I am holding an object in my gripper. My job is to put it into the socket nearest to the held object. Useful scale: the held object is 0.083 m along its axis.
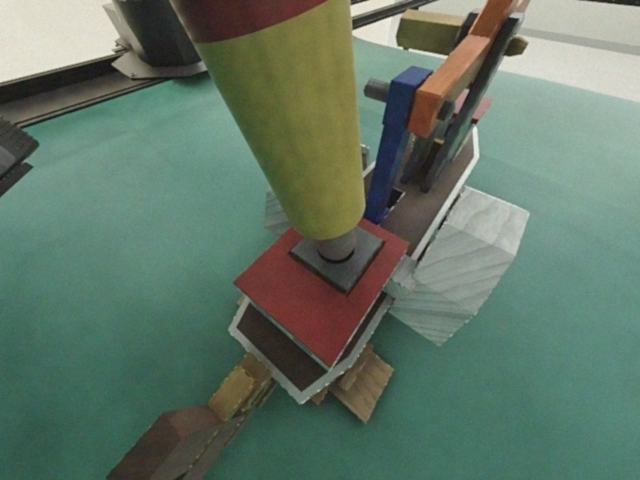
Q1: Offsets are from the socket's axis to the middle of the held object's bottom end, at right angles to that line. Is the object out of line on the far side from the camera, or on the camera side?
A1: On the camera side, 1.8 mm.
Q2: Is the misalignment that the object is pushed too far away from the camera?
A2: No
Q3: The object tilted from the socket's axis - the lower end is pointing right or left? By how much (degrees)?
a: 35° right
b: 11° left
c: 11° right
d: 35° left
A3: c
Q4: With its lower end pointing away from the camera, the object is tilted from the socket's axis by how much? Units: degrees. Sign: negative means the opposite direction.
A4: 2
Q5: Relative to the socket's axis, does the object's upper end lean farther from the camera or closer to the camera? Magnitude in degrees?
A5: Closer, 2°
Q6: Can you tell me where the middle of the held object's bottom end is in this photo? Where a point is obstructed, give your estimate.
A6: [337, 245]
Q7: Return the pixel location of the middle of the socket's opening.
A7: [335, 247]
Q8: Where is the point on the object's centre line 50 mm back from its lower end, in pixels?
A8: [294, 101]
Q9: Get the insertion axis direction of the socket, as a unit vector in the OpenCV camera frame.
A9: [0.02, 0.56, 0.83]
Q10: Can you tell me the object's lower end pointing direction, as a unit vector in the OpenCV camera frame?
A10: [0.22, 0.54, 0.81]
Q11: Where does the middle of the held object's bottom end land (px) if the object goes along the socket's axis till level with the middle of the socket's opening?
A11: [336, 251]
